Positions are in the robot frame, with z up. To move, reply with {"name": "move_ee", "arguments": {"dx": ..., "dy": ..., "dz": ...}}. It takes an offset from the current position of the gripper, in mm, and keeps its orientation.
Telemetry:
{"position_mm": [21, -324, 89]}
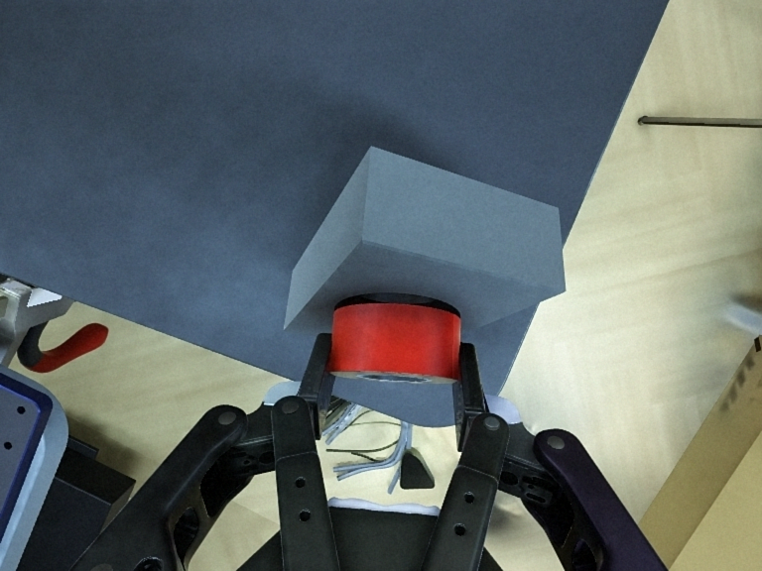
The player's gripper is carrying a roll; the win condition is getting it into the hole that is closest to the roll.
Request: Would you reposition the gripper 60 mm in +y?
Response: {"name": "move_ee", "arguments": {"dx": 0, "dy": 60, "dz": 0}}
